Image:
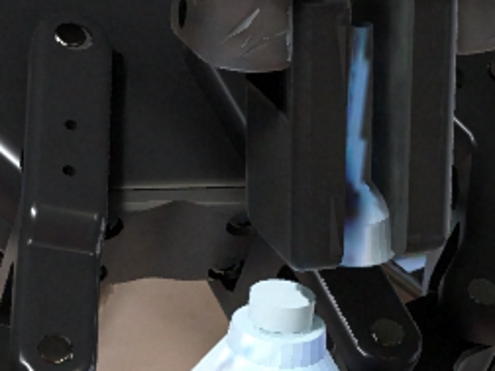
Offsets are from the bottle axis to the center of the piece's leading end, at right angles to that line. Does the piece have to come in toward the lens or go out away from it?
out
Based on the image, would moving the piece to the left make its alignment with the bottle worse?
No
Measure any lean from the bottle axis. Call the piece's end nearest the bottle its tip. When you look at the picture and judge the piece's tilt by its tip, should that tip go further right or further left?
The tip should go further left.
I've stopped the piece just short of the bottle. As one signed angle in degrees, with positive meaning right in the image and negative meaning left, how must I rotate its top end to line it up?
4°
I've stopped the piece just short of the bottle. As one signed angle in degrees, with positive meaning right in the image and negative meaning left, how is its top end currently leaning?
-4°
